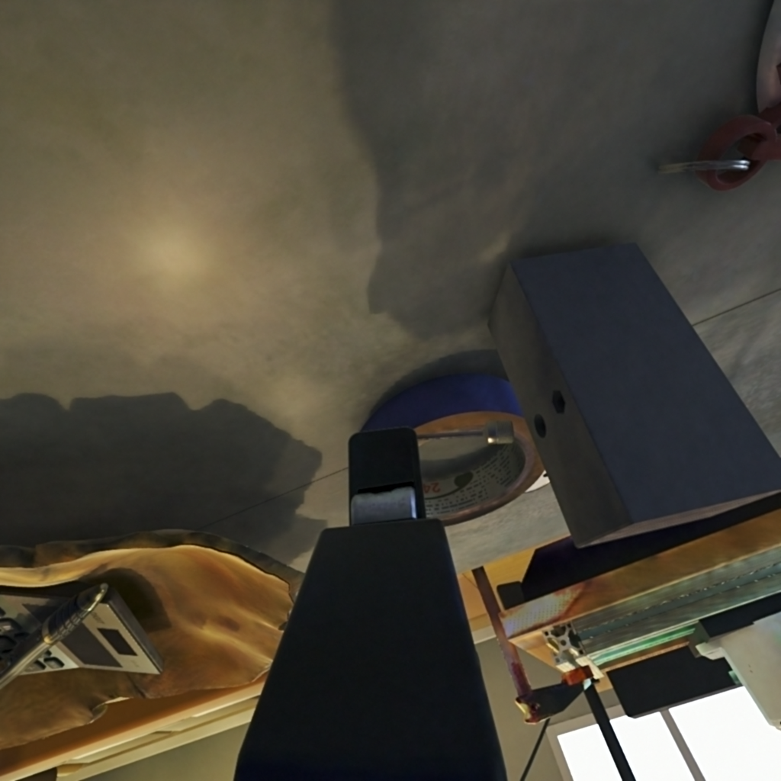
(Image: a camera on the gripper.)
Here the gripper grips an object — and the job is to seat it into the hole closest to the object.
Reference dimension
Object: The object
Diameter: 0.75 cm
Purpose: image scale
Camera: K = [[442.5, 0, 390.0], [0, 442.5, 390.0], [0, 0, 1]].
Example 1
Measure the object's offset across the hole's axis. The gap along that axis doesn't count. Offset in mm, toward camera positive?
5.3 mm

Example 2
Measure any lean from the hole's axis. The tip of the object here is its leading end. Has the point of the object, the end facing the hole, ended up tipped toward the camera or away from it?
Toward the camera

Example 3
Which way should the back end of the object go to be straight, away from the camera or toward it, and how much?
Toward the camera, 11 degrees.

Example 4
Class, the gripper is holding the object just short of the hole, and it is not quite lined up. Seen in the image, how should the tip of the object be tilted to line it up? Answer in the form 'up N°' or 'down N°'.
up 7°

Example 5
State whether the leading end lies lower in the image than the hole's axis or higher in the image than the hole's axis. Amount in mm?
0.0 mm
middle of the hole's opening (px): (540, 425)
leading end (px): (512, 431)
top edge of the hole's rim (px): (537, 413)
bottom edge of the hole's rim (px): (543, 438)
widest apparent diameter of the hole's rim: 25 px
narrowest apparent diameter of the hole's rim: 11 px
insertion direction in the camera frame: [0.98, -0.17, 0.12]
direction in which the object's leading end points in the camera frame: [0.99, -0.08, -0.09]
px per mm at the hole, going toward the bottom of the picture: 3.0
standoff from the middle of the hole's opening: 12.1 mm
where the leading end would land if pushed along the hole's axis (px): (547, 424)
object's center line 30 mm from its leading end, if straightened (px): (421, 449)
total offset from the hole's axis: 5.3 mm
